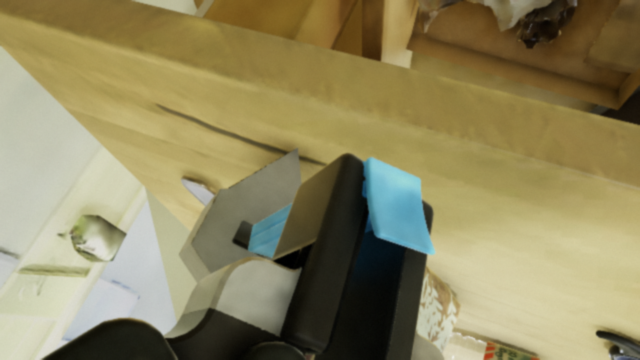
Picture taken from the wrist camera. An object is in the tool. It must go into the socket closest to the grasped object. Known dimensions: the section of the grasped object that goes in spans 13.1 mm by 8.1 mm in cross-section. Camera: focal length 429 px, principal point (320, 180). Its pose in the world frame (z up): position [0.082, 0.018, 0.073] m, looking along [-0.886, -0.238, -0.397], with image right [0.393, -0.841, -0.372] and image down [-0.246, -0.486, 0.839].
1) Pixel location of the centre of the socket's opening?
(254, 239)
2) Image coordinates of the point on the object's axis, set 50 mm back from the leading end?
(374, 195)
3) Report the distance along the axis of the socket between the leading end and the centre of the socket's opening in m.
0.0246 m
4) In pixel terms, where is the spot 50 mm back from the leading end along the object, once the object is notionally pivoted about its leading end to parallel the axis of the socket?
(344, 214)
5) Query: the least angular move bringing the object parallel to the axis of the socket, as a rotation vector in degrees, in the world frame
[0, -8, 6]
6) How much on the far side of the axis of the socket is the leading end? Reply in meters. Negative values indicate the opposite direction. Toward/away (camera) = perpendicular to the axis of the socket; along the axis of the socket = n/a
-0.0034
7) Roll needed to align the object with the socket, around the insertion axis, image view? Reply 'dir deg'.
cw 12.3
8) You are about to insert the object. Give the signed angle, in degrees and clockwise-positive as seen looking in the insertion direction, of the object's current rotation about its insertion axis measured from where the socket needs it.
-12.3°
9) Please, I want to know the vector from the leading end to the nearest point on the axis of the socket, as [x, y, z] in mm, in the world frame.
[0.0, 0.2, -4.7]
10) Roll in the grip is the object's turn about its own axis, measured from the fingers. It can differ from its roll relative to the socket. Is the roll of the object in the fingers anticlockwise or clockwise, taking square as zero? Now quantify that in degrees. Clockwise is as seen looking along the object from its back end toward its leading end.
Anticlockwise, 11.2°
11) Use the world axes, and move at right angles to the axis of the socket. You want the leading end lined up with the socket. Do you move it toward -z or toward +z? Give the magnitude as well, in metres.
-z, 0.0047 m
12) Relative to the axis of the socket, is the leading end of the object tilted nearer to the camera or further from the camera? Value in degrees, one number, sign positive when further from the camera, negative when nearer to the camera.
-10.0
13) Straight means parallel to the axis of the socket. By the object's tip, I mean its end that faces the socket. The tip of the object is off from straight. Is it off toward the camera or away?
toward
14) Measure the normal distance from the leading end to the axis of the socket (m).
0.0047 m
